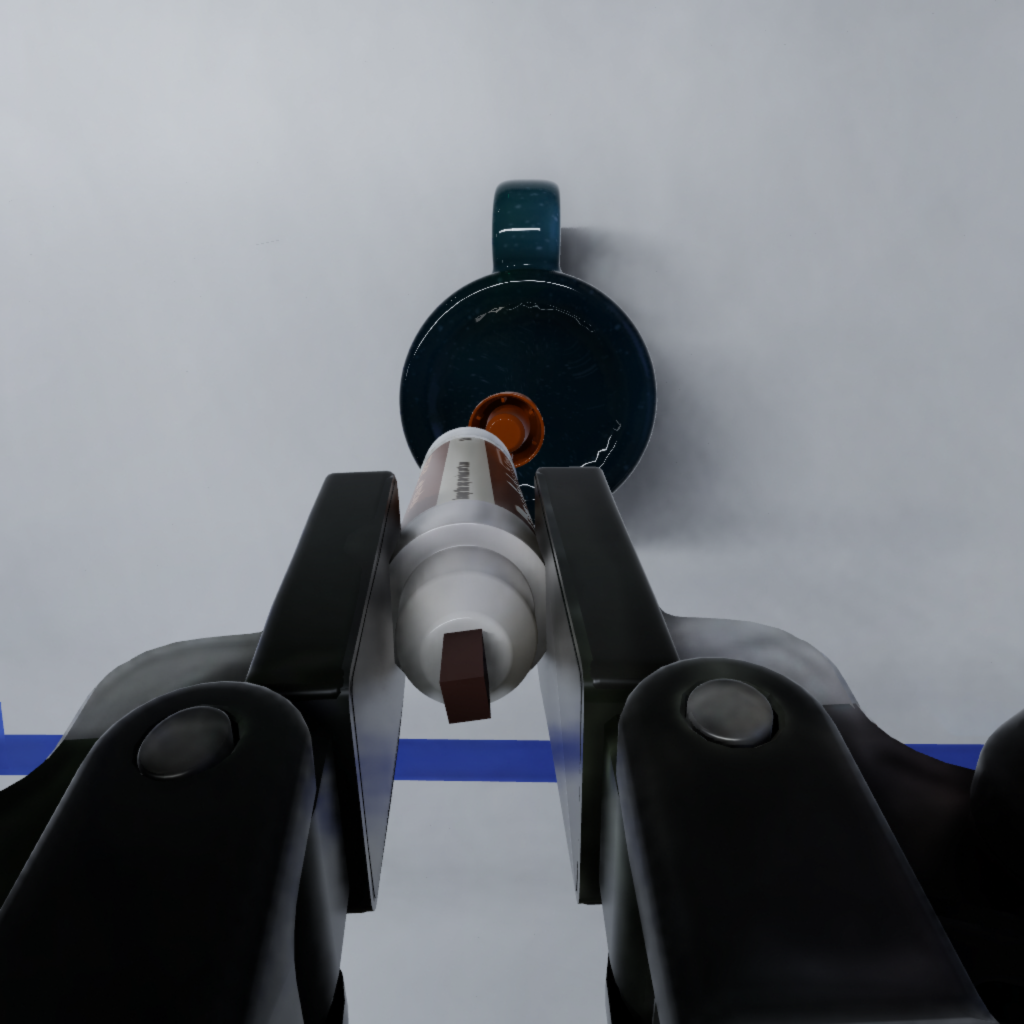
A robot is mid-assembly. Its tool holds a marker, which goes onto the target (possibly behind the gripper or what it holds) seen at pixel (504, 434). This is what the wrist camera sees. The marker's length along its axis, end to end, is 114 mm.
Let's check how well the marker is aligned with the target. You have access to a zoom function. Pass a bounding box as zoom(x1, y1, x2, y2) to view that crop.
zoom(400, 370, 560, 530)
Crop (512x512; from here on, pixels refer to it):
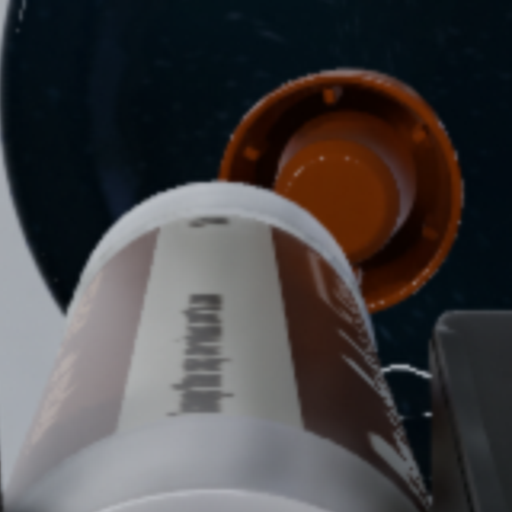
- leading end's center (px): (218, 325)
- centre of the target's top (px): (335, 204)
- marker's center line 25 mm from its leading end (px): (218, 391)
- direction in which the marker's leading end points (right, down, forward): [-0.05, -0.19, 0.98]
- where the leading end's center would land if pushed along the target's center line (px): (254, 263)
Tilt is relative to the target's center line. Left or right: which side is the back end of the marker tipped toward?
Right
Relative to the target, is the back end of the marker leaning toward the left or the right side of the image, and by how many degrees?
Toward the right side, 5 degrees
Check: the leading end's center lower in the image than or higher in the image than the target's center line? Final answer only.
lower
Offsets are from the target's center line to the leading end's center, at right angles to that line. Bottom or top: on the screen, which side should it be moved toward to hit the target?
top
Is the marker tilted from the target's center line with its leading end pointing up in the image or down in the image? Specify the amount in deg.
down, 1°
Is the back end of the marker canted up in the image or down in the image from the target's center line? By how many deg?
up, 1°
